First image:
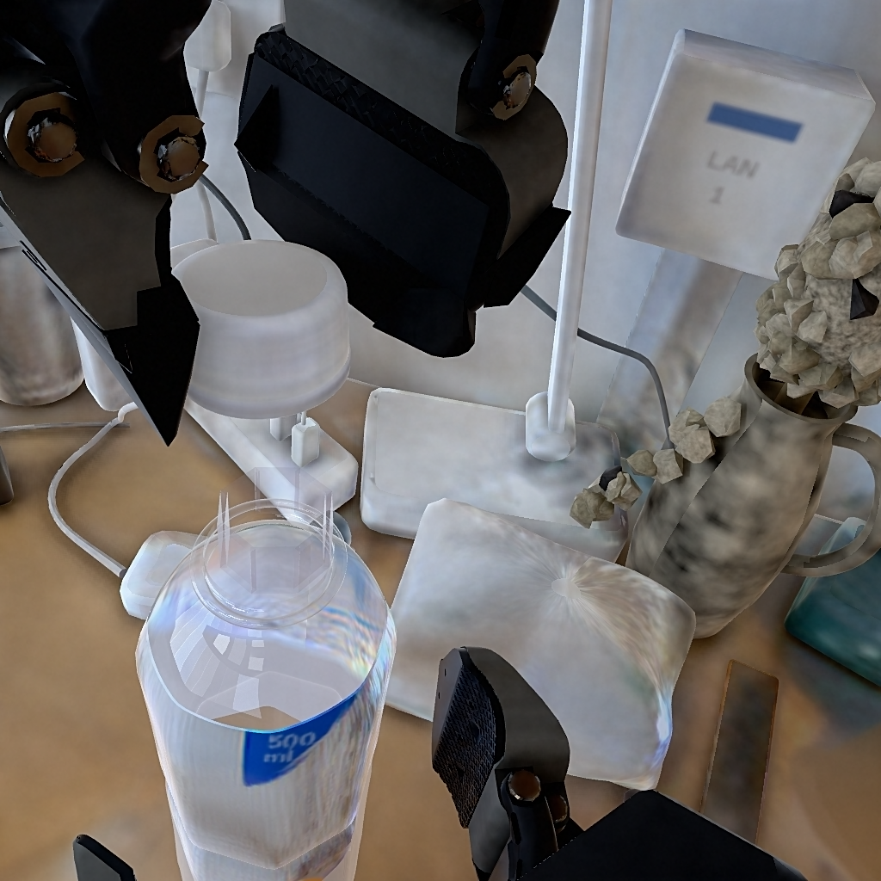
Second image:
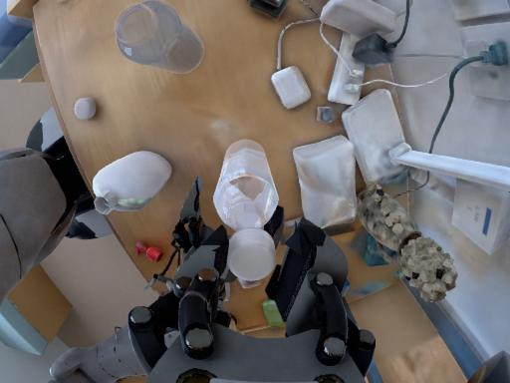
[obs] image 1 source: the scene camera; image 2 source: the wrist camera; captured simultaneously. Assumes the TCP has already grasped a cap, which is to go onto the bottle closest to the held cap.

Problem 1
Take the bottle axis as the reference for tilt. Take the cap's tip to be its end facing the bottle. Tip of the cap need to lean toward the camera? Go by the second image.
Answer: Yes
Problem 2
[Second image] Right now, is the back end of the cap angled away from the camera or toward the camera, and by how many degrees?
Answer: Toward the camera, 5.1 degrees
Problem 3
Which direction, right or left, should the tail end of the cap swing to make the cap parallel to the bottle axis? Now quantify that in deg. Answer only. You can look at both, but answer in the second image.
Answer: right, 0.6°
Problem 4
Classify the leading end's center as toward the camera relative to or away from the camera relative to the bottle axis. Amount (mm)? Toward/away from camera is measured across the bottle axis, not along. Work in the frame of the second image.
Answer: toward, 3.1 mm
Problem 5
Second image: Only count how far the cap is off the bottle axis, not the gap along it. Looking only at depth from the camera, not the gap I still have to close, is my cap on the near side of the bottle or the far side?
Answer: It's on the near side.
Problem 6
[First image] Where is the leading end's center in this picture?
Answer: (264, 365)
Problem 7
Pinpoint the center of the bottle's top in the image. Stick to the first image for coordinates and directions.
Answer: (276, 507)
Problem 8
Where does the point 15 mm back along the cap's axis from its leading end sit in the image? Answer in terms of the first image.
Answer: (257, 290)
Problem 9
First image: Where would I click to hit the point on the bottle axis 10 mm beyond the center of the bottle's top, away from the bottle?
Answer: (276, 474)
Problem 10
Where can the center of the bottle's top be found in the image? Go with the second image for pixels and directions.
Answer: (249, 224)
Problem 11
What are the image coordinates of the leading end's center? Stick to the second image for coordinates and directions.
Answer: (251, 247)
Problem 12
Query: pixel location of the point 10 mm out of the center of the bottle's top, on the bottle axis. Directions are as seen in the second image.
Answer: (249, 231)
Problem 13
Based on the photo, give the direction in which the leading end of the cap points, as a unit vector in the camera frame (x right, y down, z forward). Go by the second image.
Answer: [-0.03, -0.30, 0.95]
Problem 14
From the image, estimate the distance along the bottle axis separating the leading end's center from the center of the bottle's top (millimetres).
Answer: 35.3 mm
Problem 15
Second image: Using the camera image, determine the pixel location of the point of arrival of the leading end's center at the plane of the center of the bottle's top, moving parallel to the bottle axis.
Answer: (249, 220)
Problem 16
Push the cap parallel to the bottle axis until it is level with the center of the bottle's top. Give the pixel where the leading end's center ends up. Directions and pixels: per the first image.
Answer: (265, 499)
